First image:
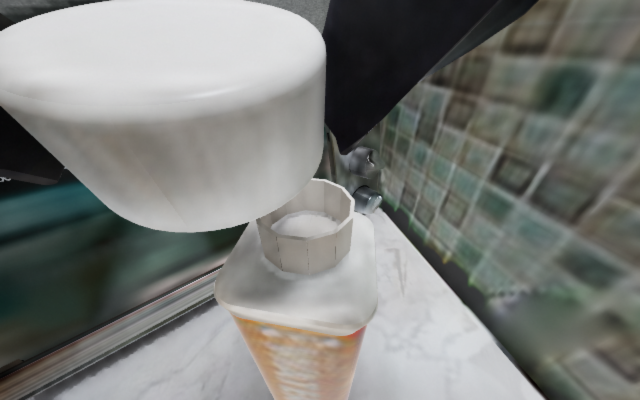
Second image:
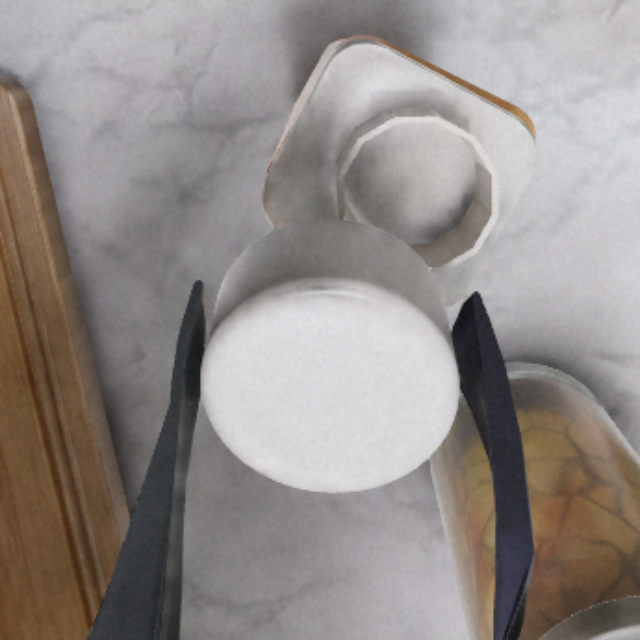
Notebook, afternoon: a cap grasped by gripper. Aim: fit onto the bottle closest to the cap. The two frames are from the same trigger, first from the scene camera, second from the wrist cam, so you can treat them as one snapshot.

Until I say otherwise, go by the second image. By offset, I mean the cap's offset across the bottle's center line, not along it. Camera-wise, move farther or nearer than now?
Nearer
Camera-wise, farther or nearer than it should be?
Farther
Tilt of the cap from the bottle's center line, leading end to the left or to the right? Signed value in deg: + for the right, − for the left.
4
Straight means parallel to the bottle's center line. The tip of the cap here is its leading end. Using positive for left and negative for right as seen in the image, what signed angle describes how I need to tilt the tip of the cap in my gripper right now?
4°
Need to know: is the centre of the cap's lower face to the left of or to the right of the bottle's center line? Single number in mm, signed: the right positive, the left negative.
-23
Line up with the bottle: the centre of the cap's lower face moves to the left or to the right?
right
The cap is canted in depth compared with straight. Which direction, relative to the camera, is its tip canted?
Toward the camera
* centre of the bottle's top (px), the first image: (305,203)
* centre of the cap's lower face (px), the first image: (222,147)
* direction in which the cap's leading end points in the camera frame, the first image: [-0.06, 0.62, 0.78]
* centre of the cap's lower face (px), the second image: (329,315)
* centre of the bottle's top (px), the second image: (417,196)
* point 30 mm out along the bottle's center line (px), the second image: (440,237)
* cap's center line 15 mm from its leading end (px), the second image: (329,375)
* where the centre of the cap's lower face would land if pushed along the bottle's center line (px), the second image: (328,259)
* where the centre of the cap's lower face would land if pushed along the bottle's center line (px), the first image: (251,246)
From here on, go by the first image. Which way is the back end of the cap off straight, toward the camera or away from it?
Toward the camera, by 15°.
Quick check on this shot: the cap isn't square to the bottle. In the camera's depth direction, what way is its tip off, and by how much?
Away from the camera, 15°
